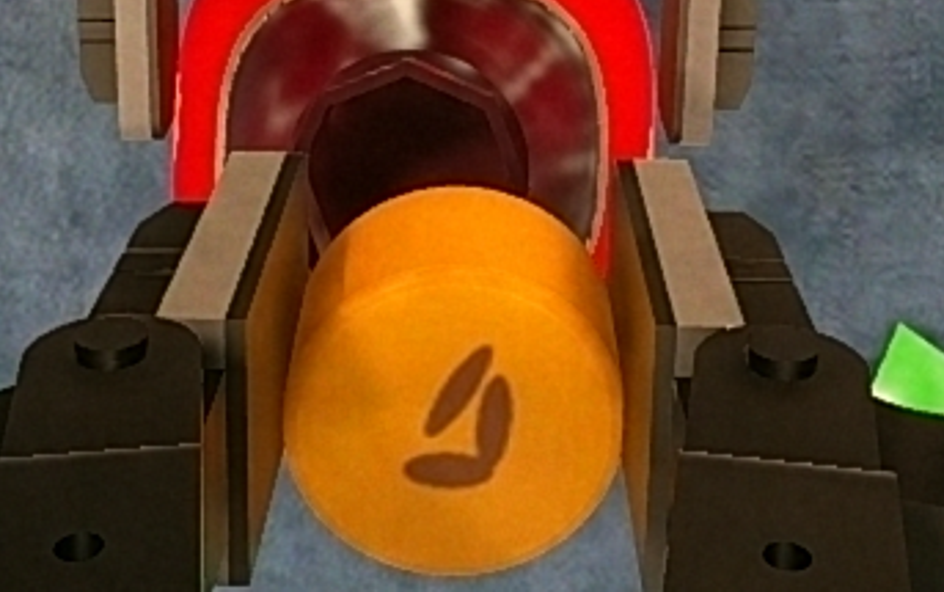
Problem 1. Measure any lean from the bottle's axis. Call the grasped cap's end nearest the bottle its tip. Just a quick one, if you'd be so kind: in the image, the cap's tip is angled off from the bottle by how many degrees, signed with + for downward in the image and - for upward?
-17°
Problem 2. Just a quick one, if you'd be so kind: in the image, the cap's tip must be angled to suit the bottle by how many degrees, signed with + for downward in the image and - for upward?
+17°
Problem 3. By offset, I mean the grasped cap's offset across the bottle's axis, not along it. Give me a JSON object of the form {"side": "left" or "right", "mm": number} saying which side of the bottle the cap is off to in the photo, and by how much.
{"side": "right", "mm": 5.2}
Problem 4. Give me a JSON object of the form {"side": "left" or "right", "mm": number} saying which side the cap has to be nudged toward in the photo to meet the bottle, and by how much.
{"side": "left", "mm": 5.2}
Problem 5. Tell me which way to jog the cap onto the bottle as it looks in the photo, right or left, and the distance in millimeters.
Left, 5.2 millimeters
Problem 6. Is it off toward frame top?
No
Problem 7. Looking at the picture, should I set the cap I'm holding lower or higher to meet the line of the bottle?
higher
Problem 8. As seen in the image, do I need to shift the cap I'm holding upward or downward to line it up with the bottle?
upward
